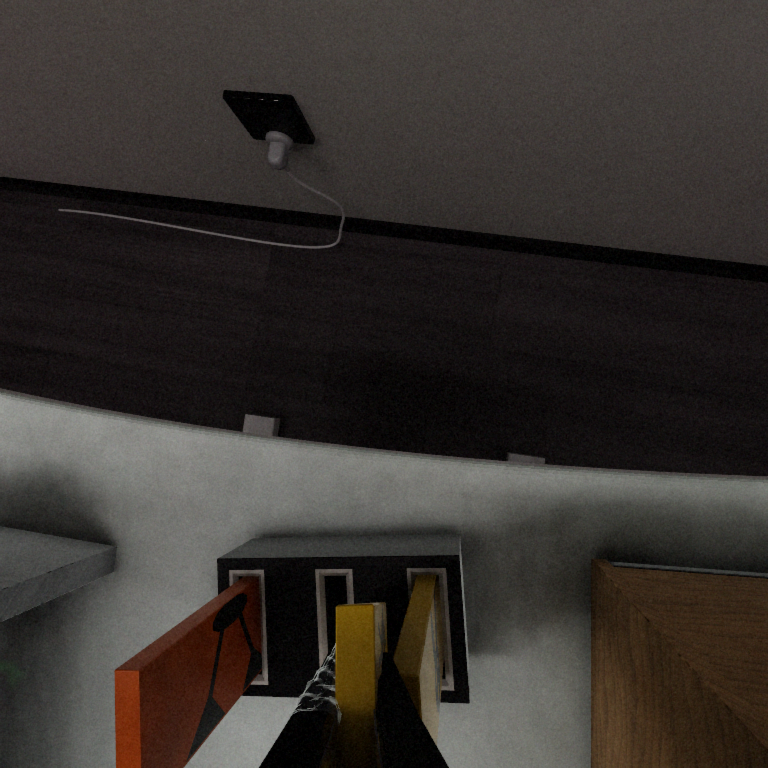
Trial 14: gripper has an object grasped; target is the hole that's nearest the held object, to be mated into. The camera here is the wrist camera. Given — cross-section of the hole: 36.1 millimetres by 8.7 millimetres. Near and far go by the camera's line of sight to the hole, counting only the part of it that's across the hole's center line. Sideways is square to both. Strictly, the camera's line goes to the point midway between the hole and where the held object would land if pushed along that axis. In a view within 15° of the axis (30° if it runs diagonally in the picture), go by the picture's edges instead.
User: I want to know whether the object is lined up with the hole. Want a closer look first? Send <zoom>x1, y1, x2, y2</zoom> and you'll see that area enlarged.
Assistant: <zoom>150, 448, 470, 768</zoom>
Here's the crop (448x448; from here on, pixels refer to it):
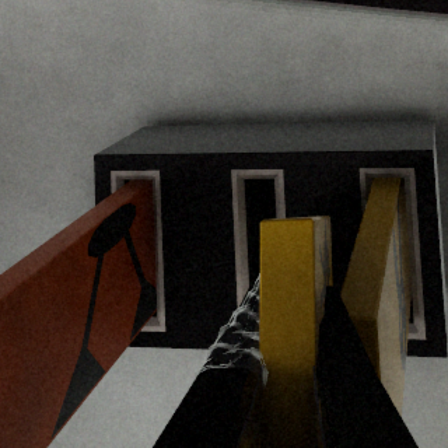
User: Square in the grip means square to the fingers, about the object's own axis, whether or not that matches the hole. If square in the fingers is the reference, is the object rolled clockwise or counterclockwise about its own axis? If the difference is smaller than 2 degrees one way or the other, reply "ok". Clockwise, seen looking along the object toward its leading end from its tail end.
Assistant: ok
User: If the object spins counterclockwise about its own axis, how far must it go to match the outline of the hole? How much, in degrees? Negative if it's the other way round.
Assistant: 0
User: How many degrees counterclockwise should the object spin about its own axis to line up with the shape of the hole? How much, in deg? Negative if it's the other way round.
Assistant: 0
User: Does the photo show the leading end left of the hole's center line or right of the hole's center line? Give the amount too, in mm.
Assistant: Right, 17.3 mm
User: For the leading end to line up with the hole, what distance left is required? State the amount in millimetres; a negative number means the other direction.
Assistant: +17.3
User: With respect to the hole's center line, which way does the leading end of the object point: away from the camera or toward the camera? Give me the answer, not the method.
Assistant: Away
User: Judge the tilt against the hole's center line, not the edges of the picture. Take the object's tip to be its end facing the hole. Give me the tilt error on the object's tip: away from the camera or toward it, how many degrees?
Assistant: Away from the camera, 22°
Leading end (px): (318, 293)
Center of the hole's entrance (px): (261, 251)
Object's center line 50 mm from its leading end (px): (307, 323)
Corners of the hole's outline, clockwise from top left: (237, 177), (276, 176), (284, 327), (245, 327)
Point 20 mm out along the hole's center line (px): (238, 288)
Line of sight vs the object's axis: 6 degrees
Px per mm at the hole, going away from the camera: 3.8
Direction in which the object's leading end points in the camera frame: [0.03, 0.41, 0.91]
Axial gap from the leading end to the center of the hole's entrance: 7.5 mm
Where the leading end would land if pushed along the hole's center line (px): (323, 278)
